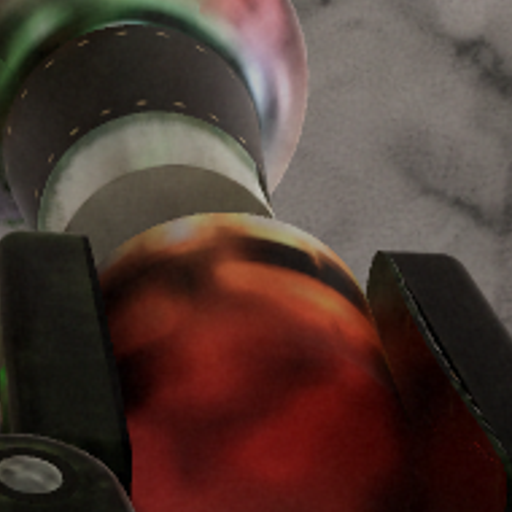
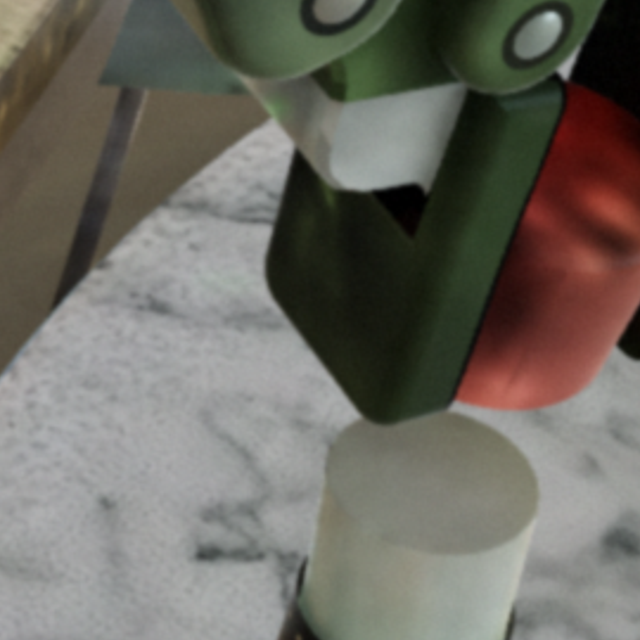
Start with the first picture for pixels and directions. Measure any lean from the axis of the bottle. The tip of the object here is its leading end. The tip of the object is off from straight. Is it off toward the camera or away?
toward
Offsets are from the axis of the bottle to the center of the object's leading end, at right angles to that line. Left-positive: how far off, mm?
-1.7 mm
